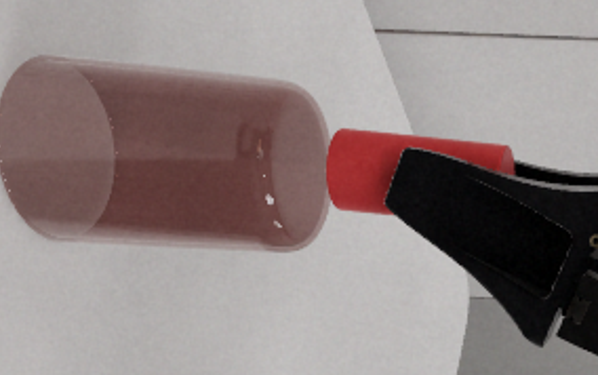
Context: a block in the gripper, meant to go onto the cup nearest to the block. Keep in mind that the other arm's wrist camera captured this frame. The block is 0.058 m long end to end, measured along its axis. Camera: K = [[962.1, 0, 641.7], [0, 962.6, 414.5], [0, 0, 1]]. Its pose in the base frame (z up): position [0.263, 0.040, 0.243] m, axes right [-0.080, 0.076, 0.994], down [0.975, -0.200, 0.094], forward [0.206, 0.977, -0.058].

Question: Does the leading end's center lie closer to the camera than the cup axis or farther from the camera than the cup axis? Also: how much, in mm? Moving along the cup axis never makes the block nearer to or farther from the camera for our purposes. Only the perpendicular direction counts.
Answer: closer, 11 mm
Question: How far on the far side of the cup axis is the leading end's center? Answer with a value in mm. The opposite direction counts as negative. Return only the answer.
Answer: -11
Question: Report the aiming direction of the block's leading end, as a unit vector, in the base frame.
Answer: [-0.02, 0.00, -1.00]
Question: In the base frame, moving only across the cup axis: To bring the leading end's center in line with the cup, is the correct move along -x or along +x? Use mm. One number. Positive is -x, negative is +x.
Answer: -1
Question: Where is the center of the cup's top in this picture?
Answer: (305, 169)
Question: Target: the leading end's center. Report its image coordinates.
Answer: (341, 169)
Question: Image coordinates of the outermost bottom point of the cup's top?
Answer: (305, 247)
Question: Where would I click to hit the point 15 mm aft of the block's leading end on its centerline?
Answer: (383, 173)
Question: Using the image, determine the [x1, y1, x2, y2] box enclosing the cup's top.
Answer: [271, 90, 334, 247]
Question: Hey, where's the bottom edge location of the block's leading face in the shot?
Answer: (339, 210)
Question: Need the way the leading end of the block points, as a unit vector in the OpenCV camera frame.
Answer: [-0.99, -0.11, 0.05]
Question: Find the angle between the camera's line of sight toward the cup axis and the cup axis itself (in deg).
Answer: 67°
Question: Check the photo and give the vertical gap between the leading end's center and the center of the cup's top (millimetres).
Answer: 18 mm
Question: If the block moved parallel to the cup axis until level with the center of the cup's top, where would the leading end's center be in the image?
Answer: (291, 165)
